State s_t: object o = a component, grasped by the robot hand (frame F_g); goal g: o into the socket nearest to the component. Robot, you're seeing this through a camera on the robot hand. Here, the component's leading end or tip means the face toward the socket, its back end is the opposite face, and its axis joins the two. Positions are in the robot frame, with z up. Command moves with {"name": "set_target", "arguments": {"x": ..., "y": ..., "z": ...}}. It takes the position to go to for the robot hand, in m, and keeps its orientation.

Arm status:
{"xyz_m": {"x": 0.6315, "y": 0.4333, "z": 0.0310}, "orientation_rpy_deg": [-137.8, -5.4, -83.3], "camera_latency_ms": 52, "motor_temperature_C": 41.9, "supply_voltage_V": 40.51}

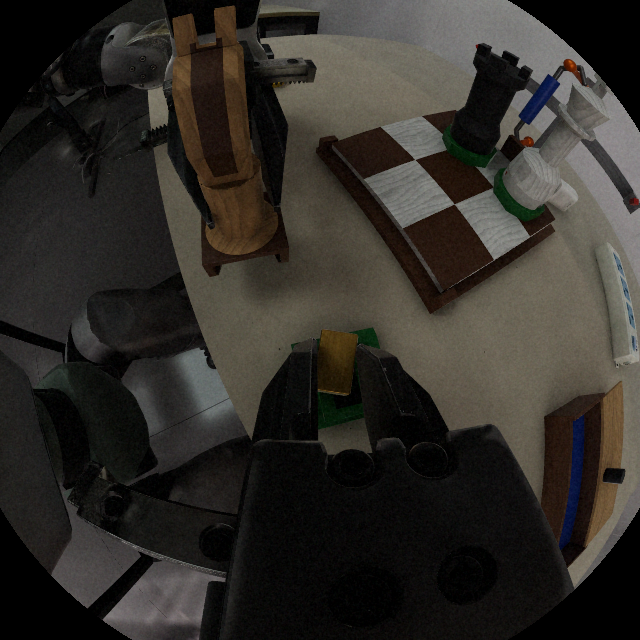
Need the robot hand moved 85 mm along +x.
{"name": "set_target", "arguments": {"x": 0.7165, "y": 0.4333, "z": 0.0310}}
